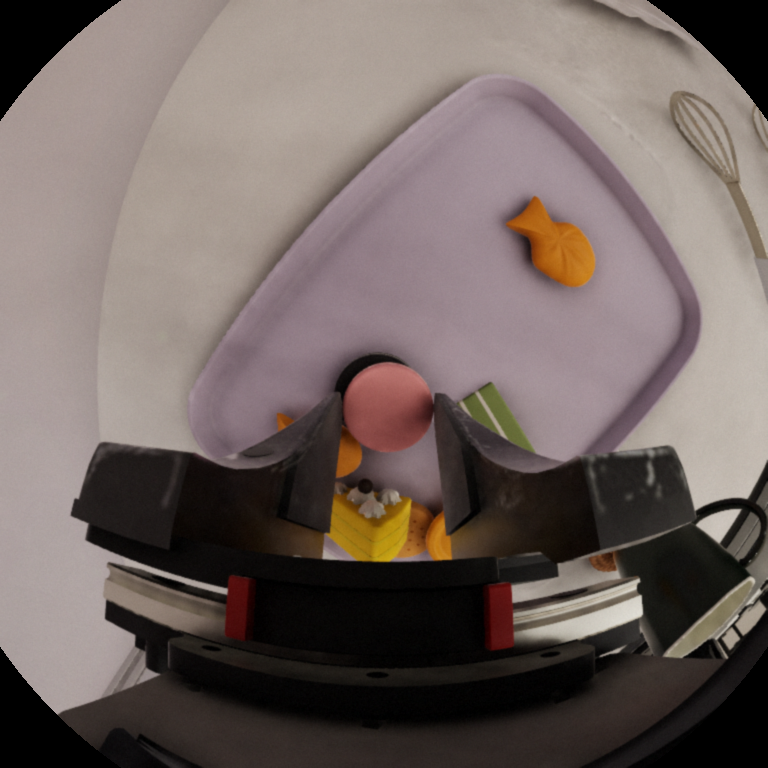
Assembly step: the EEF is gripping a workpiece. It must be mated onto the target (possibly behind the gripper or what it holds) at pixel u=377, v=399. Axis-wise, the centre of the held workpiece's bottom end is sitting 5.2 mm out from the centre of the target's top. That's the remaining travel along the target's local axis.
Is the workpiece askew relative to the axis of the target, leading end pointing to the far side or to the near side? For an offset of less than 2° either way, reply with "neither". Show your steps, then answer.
If it were straight, the workpiece would be seen about 19° from end-on
It's seen about 15° from end-on
Its rear end leans 19 - 15 = 4° to the near side, so its leading end points to the far side
Final answer: Far side
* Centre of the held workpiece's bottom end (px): (388, 404)
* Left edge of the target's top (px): (333, 390)
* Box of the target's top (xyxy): [334, 355, 420, 439]
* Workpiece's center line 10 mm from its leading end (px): (387, 410)
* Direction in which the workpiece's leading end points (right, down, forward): [0.03, -0.20, 0.98]
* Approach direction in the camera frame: [0.06, -0.26, 0.96]
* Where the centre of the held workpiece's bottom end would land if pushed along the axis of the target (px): (388, 401)
